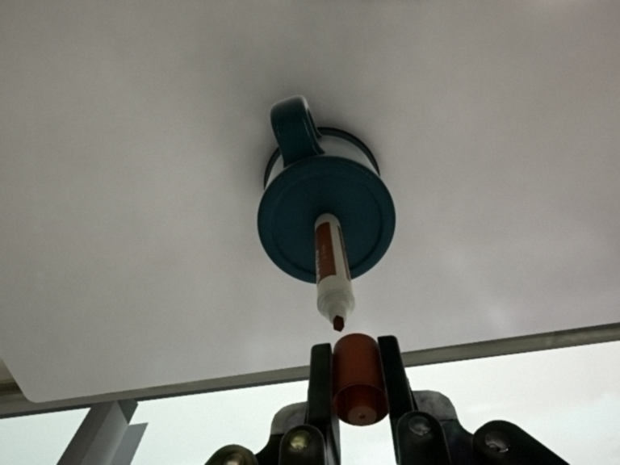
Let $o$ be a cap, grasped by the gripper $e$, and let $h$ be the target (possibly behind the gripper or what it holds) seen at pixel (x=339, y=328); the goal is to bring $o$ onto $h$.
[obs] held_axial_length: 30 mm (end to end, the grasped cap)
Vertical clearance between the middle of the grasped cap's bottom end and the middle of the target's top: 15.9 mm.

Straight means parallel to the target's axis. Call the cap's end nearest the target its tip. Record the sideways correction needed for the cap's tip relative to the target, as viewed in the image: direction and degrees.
Left, 3°
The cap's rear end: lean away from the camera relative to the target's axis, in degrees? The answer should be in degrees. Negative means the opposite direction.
-1
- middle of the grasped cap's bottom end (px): (356, 351)
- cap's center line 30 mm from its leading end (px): (361, 415)
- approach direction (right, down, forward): [-0.01, -0.41, 0.91]
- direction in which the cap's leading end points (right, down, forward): [0.05, -0.40, 0.92]
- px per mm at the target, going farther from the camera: 1.9
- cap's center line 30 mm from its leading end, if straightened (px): (367, 416)
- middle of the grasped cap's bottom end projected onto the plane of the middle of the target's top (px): (352, 326)
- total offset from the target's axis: 5.6 mm
